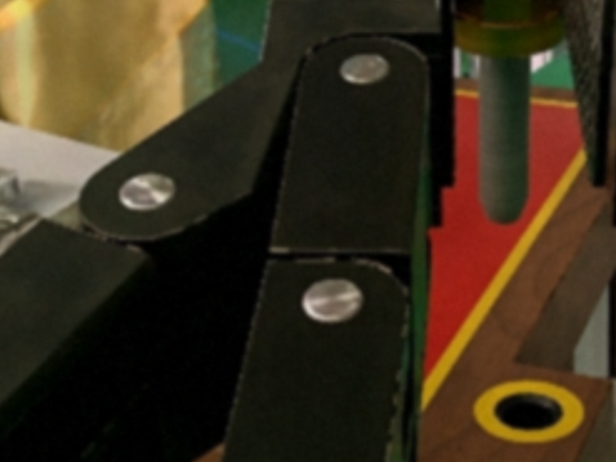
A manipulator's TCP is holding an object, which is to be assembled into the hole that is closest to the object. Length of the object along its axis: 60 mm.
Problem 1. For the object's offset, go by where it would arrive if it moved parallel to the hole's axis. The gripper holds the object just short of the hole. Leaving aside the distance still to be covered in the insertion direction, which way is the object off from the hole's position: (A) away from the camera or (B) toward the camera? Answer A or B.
A
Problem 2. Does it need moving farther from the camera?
No.
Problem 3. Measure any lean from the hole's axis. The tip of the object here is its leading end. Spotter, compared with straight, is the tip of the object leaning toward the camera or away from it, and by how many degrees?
Away from the camera, 5°
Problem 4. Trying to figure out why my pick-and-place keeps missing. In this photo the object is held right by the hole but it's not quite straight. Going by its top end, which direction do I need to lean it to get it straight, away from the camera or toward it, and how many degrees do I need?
Away from the camera, 5°
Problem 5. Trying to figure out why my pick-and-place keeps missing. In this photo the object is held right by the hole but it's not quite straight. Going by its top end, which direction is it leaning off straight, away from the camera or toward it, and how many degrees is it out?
Toward the camera, 5°
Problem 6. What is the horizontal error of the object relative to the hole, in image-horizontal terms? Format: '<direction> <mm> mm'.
left 2.7 mm
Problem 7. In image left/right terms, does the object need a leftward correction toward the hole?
No
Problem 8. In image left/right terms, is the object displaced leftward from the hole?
Yes
